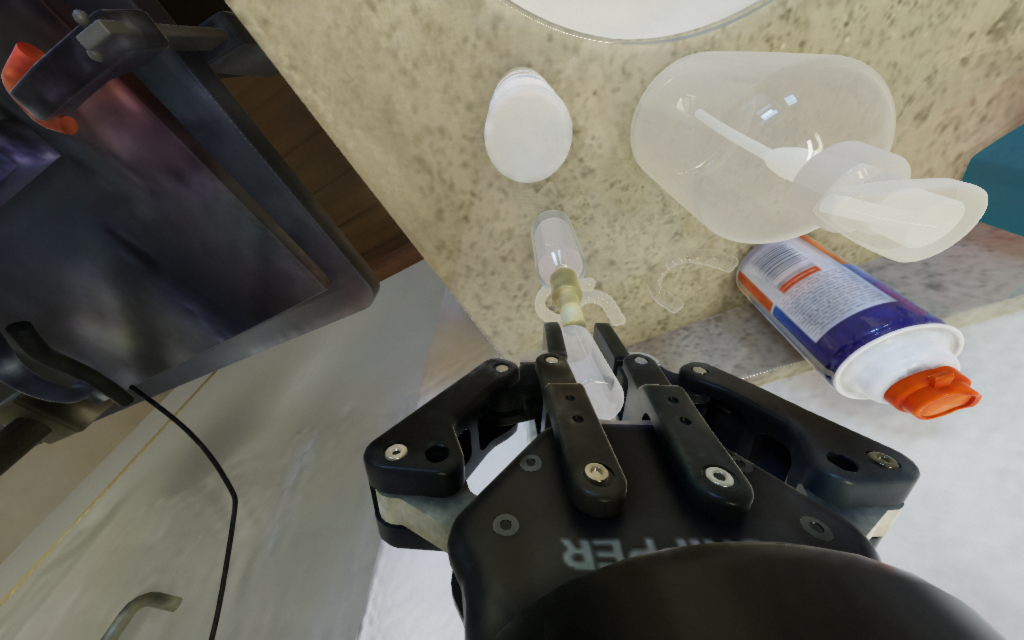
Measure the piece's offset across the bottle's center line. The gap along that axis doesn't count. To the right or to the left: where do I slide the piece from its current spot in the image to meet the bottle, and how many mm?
To the right, 3.0 mm
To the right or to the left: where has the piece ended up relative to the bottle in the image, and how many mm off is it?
To the left, 3.0 mm
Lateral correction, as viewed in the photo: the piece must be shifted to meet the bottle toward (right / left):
Right
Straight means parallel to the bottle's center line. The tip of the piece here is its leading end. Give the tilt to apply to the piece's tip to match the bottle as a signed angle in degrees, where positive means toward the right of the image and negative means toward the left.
+5°
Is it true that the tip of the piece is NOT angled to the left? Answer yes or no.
no
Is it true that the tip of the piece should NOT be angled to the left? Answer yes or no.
yes
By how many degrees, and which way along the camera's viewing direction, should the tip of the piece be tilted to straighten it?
20° toward the camera
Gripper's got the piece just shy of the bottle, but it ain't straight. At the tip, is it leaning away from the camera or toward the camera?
Away
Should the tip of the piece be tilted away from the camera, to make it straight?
No
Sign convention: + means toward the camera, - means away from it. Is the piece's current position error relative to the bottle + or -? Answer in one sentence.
The error is -.
